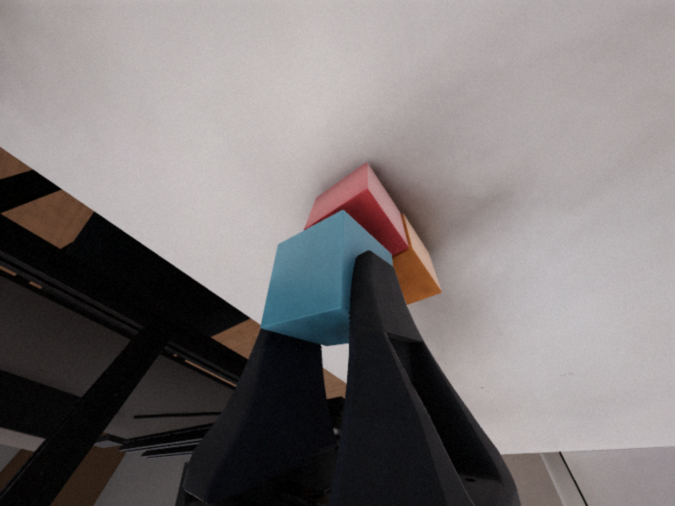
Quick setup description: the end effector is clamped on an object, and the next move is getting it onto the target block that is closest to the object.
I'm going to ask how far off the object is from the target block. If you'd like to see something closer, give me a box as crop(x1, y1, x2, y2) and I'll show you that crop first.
crop(220, 30, 480, 290)
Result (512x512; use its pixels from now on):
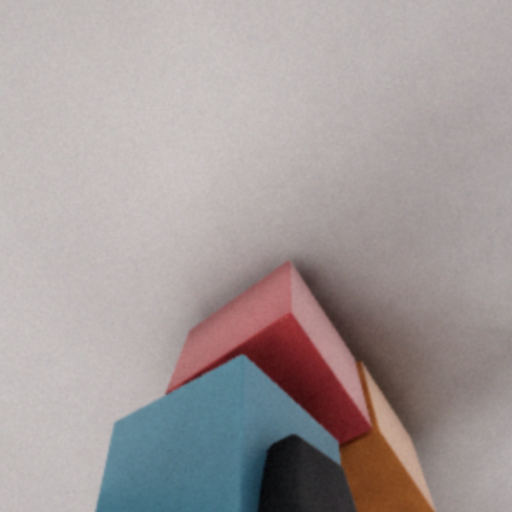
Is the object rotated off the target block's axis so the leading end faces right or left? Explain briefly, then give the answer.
Leading end at [228, 430]
20 mm back along its center line: [225, 505]
If it were straight, that would be at [219, 487]
The difference has a component of 6.5 px right
At about 4.55 px/mm, that's 6.5 / 4.55 = 1.4 mm
Its rear end leans asin(1.4 / 20) = 4° that way, so its leading end points left
Final answer: left
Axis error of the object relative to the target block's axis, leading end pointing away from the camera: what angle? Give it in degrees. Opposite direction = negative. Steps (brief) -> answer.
Leading end at [228, 430]
20 mm back along its center line: [225, 505]
If it were straight, that would be at [219, 487]
The difference has a component of 21.1 px farther from the camera
At about 3.2 px/mm, that's 21.1 / 3.2 = 6.6 mm
Its rear end leans asin(6.6 / 20) = 19° that way, so its leading end points closer to the camera
Final answer: -19
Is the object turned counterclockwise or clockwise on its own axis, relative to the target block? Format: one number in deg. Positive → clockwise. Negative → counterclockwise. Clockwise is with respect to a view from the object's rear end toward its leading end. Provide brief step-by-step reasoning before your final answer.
Across its leading end, its midline runs from [171, 454] to [298, 401]
Matched to the target block, that would run from [171, 454] to [298, 402]
So it's rolled about 0°
Final answer: 0
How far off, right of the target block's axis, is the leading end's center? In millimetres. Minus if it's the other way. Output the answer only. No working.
-9.6
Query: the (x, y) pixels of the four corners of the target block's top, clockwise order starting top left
[161, 394], [290, 310], [374, 430], [251, 488]
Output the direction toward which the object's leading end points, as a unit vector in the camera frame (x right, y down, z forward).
[0.04, -0.85, 0.53]
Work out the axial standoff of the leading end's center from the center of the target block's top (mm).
10.1 mm
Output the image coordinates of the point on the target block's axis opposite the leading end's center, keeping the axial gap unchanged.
[267, 435]
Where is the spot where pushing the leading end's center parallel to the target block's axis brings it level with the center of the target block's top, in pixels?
[232, 408]
